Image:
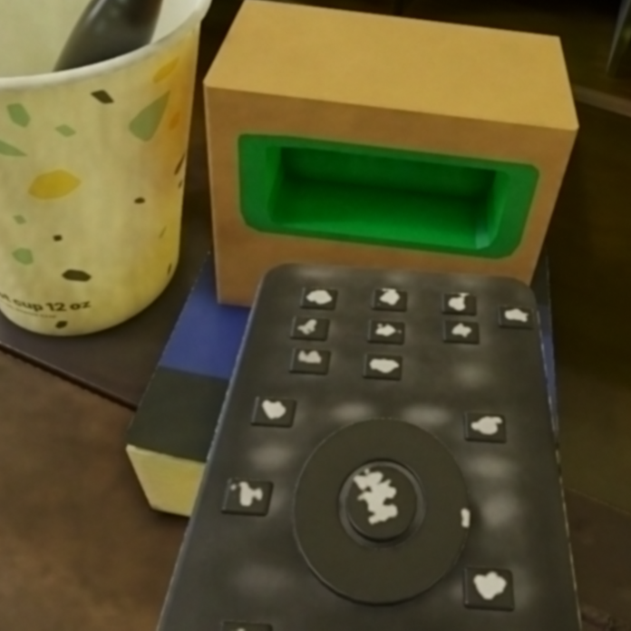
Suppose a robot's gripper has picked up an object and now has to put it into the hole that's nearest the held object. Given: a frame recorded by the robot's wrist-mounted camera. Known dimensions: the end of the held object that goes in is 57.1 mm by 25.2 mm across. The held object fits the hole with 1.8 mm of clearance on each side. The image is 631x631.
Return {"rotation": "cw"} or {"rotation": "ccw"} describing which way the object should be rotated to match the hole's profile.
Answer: {"rotation": "cw"}
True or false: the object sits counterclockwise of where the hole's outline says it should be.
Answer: True.
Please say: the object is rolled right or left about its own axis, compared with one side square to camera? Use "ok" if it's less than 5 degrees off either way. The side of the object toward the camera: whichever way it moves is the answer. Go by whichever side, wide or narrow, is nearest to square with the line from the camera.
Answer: ok
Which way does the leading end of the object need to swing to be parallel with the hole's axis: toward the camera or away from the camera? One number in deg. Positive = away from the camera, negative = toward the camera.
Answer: -4
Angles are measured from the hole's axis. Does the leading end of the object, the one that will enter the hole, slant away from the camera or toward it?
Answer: away
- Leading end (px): (397, 304)
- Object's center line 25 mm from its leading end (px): (389, 410)
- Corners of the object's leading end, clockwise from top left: (274, 258), (524, 274), (512, 347), (279, 332)
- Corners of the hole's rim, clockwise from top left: (265, 142), (512, 172), (492, 250), (265, 224)
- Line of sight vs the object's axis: 49 degrees
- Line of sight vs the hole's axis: 46 degrees
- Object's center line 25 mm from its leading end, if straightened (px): (388, 416)
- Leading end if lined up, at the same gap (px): (371, 301)
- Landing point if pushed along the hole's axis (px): (406, 202)
